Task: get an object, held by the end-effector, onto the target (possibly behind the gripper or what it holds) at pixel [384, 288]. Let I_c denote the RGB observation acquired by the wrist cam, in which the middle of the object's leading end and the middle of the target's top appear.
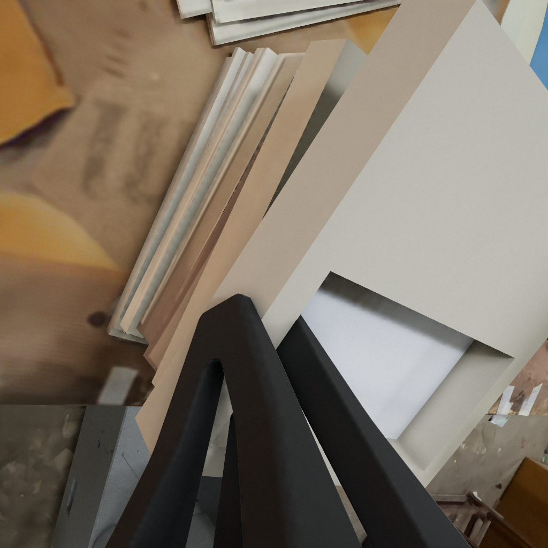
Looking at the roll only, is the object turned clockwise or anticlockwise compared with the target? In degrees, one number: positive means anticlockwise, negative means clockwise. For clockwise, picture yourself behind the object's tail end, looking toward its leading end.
-1
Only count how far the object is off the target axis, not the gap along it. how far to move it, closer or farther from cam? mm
farther, 18 mm
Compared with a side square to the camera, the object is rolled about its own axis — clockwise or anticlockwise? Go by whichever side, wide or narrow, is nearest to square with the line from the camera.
anticlockwise
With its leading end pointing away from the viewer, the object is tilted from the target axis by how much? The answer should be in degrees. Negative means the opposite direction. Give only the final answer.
-5
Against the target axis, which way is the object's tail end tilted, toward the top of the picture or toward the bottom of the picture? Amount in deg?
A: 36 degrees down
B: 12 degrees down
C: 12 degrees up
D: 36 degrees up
B
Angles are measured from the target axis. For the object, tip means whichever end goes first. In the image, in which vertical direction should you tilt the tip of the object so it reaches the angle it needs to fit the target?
Down
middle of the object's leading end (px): (399, 290)
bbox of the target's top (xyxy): [170, 36, 539, 459]
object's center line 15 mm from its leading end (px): (432, 318)
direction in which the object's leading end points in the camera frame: [-0.47, -0.50, 0.72]
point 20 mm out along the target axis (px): (425, 307)
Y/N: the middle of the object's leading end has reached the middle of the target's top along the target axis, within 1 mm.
no
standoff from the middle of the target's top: 23 mm
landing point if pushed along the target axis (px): (351, 269)
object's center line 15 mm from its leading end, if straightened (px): (435, 307)
